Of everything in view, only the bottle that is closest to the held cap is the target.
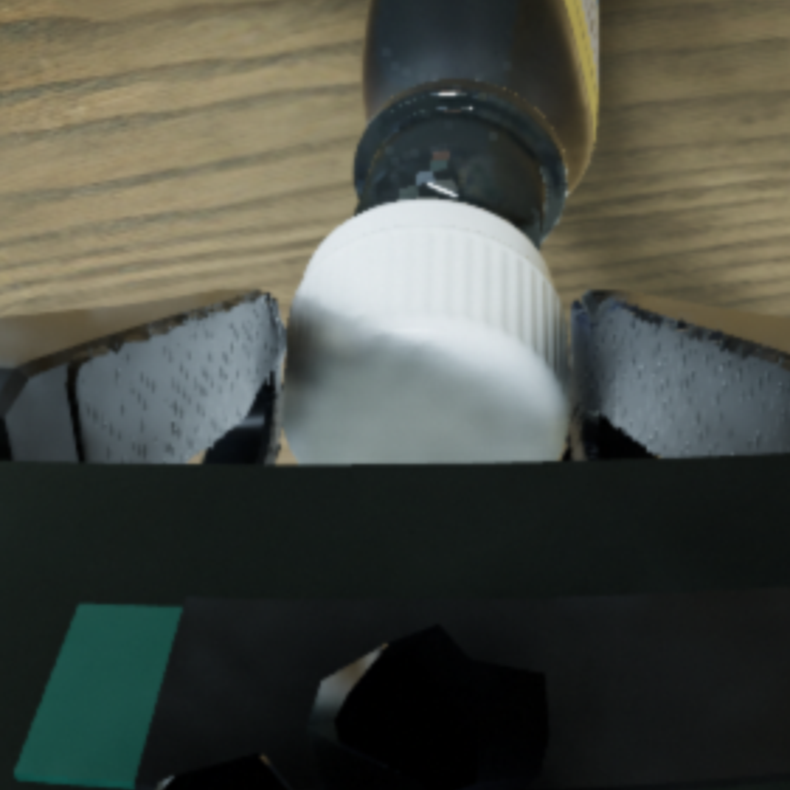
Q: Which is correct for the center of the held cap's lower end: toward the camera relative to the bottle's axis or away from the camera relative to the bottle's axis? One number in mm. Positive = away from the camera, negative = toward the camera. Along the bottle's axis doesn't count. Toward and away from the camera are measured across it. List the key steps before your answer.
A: Leading end at (427, 301), bottle at (443, 249)
Gap along the axis ≈ 13.4 mm
Pushed straight on, it lands at (443, 233)
Its miss has a component of 15.5 px toward the camera
Scale that way ≈ 6.43 px/mm
Offset = 15.5 / 6.43 = 2.4 mm
Final answer: -2.4

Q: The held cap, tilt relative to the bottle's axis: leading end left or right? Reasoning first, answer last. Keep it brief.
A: Leading end at (427, 301)
20 mm back along its center line: (424, 427)
If it were straight, that would be at (398, 425)
The difference has a component of 25.5 px right
At about 9.9 px/mm, that's 25.5 / 9.9 = 2.6 mm
Its back end leans asin(2.6 / 20) = 7° that way, so its leading end points left
Final answer: left
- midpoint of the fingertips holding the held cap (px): (427, 338)
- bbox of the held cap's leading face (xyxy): [302, 196, 553, 392]
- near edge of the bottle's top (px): (462, 170)
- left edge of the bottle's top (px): (349, 227)
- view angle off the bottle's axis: 37°
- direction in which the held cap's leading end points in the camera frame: [0.03, -0.62, 0.78]
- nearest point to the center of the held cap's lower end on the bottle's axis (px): (427, 317)
